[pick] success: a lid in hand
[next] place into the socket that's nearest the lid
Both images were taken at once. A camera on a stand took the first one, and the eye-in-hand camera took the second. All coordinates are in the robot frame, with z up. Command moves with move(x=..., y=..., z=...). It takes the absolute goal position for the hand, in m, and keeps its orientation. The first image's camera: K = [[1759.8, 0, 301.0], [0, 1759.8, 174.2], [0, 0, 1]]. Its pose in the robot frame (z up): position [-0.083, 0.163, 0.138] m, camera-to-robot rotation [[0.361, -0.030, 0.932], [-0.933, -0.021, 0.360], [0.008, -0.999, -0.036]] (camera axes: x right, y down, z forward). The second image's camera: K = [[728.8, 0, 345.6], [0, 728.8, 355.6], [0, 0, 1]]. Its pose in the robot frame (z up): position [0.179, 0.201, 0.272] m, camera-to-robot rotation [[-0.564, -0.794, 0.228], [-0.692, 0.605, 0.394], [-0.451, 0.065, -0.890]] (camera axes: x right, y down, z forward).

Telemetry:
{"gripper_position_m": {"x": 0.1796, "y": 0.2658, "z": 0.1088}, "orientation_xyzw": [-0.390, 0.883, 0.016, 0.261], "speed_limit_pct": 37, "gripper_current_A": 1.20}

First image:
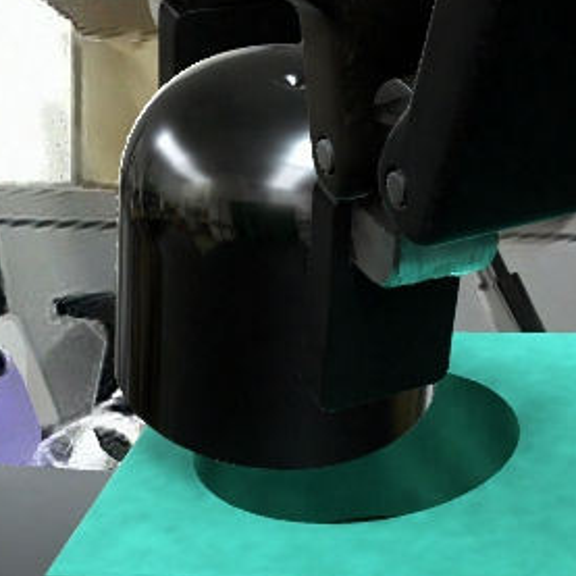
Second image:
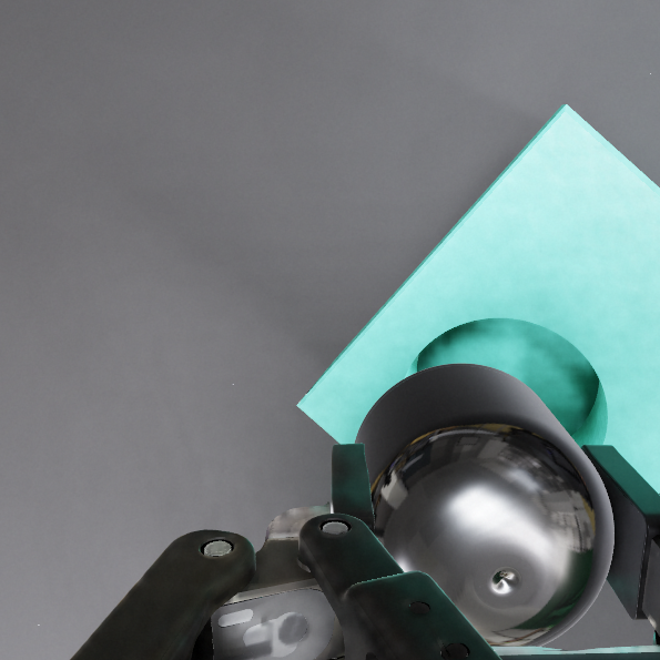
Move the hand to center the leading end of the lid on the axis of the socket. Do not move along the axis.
move(x=0.1791, y=0.2531, z=0.1086)

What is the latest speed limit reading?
37%

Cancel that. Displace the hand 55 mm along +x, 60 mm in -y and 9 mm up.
move(x=0.2346, y=0.2058, z=0.1178)
